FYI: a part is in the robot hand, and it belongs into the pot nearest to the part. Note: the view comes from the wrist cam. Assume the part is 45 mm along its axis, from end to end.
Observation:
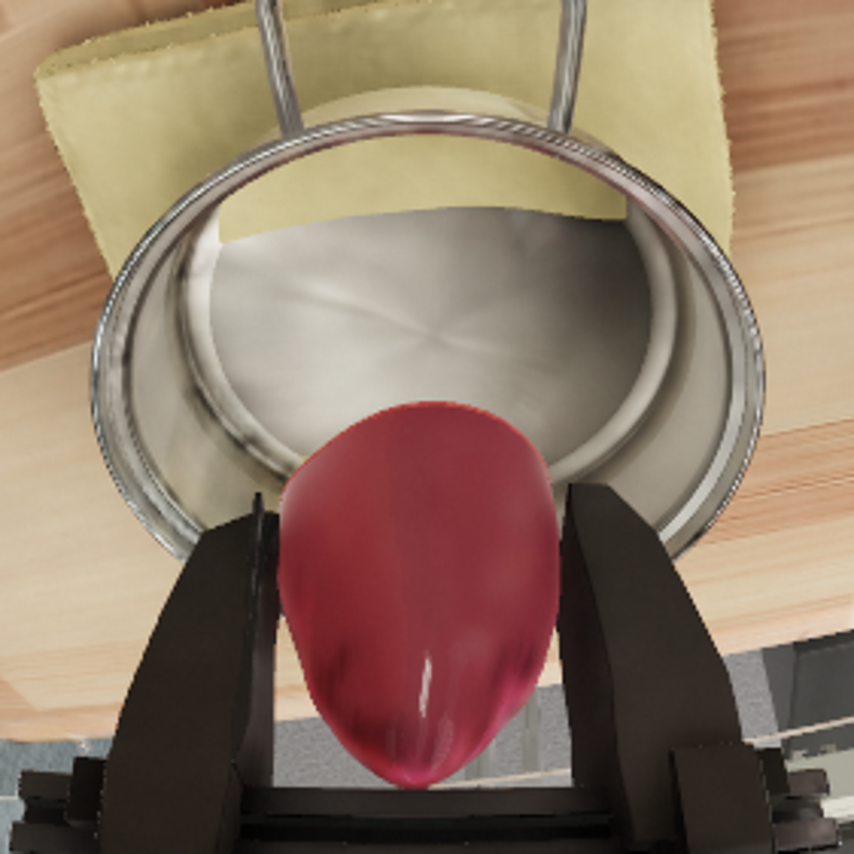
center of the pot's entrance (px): [422, 445]
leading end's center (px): [420, 501]
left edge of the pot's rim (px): [99, 435]
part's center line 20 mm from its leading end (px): [424, 619]
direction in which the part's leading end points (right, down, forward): [0.01, -0.80, 0.60]
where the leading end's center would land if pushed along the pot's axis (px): [421, 482]

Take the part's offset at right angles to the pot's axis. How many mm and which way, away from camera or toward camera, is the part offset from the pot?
7.5 mm away from the camera.

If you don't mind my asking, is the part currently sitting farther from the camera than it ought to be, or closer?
farther

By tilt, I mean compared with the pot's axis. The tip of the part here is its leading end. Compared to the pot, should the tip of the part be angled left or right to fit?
Right.

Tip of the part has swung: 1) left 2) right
1

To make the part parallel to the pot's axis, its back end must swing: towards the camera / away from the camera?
towards

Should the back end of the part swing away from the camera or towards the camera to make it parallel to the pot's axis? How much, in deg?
7 deg towards
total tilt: 8 deg
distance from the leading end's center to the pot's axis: 7.5 mm
